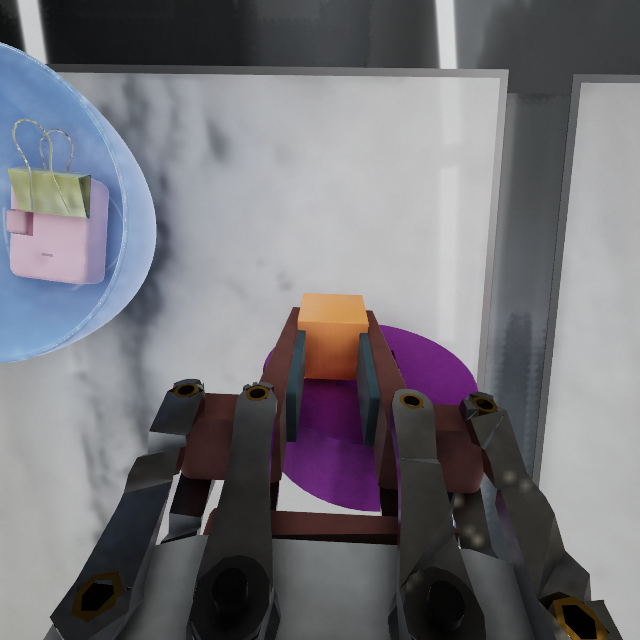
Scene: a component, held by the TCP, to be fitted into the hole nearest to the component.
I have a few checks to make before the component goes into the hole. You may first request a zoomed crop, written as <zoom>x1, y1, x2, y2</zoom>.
<zoom>210, 240, 440, 470</zoom>
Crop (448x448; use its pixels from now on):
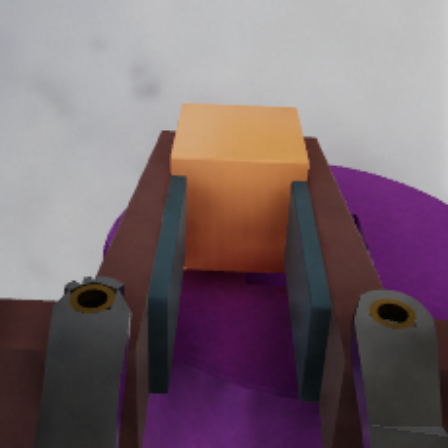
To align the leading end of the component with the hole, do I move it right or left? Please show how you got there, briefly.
Leading end at [234, 234], hole at [306, 246]
Gap along the axis ≈ 2.1 mm
Pushed straight in, it lands at [233, 242]
Its miss has a component of 72.7 px left
Scale that way ≈ 4.23 px/mm
Offset = 72.7 / 4.23 = 17.2 mm
Answer: right
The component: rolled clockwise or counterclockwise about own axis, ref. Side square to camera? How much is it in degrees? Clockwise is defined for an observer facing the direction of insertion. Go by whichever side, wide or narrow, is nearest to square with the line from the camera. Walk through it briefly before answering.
Across its leading end, its midline runs from [175, 232] to [292, 237]
Square to the camera, that would run from [176, 231] to [292, 238]
So it's rolled about 1° counterclockwise
Answer: 1 degree counterclockwise
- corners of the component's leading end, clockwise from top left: [180, 201], [288, 205], [297, 275], [170, 269]
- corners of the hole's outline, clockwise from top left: [242, 210], [356, 214], [383, 289], [245, 284]
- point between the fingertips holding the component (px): [236, 179]
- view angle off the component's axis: 57 degrees
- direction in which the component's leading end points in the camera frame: [-0.03, 0.90, 0.44]
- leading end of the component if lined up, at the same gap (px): [307, 238]
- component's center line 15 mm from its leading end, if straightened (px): [237, 178]
